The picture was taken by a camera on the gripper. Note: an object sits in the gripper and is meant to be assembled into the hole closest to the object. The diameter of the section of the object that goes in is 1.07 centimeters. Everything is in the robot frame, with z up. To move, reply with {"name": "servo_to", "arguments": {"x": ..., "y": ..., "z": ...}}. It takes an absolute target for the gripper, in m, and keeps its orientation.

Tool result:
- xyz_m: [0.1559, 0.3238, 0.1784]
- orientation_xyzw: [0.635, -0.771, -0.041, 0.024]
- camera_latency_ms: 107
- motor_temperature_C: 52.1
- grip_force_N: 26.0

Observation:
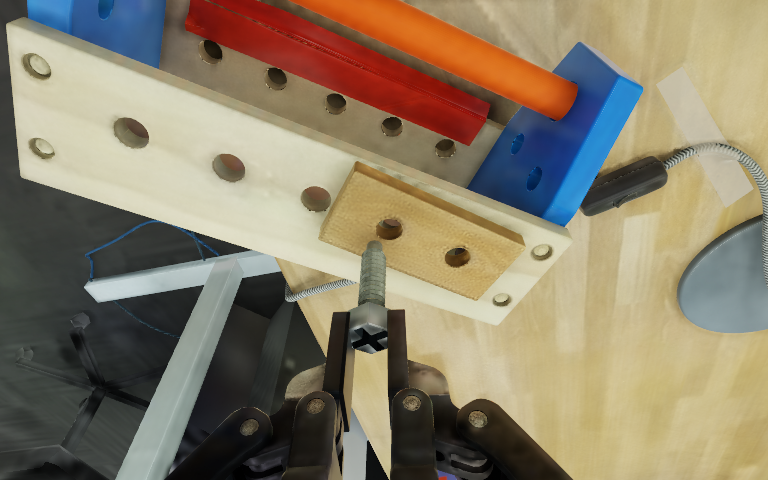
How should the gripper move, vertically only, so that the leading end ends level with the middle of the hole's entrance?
{"name": "servo_to", "arguments": {"x": 0.1559, "y": 0.3238, "z": 0.1739}}
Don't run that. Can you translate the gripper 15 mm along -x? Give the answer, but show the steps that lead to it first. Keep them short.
Now at [0.1559, 0.3238, 0.1784]
Move by [-0.0150, 0.0000, 0.0000]
x: 0.1559 - 0.0150 = 0.1409
y: 0.3238 + 0.0000 = 0.3238
z: 0.1784 + 0.0000 = 0.1784
=> {"name": "servo_to", "arguments": {"x": 0.1409, "y": 0.3238, "z": 0.1784}}
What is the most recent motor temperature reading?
52.1 C
